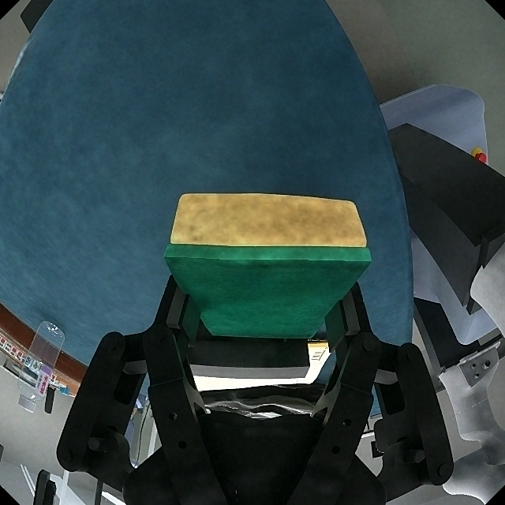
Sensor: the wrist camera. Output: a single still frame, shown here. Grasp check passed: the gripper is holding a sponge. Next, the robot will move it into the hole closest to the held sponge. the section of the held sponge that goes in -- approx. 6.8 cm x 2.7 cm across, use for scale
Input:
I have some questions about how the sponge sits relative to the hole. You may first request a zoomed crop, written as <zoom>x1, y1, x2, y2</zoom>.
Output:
<zoom>110, 110, 400, 400</zoom>
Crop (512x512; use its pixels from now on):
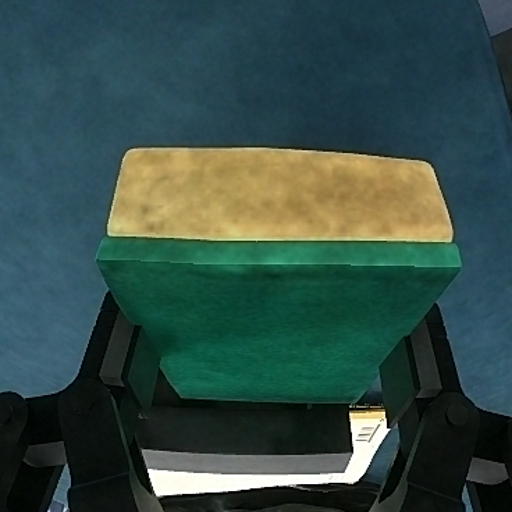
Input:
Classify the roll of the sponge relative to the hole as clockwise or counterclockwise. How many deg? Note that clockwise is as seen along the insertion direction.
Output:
clockwise, 1°
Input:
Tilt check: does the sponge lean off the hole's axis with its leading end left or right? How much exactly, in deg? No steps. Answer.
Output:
right, 1°
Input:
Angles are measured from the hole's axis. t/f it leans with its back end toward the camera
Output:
true
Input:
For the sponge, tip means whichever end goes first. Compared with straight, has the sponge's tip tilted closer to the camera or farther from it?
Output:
Farther from the camera.
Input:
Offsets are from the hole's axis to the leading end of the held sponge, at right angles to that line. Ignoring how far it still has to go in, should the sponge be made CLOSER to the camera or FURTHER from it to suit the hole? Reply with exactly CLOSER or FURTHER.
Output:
FURTHER
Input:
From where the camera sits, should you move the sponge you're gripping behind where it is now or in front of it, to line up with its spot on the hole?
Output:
Behind
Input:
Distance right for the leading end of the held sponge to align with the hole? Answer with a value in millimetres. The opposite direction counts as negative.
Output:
-19.3
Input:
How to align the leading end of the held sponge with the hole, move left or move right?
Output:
left
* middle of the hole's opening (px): [219, 374]
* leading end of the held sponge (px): [268, 371]
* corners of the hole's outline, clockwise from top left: [141, 341], [307, 343], [312, 409], [126, 403]
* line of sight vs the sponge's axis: 17°
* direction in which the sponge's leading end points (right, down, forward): [0.02, 0.55, 0.83]
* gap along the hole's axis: 4.9 mm
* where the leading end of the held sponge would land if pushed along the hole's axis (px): [268, 377]
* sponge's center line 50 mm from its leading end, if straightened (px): [267, 279]
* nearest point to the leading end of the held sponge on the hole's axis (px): [218, 368]
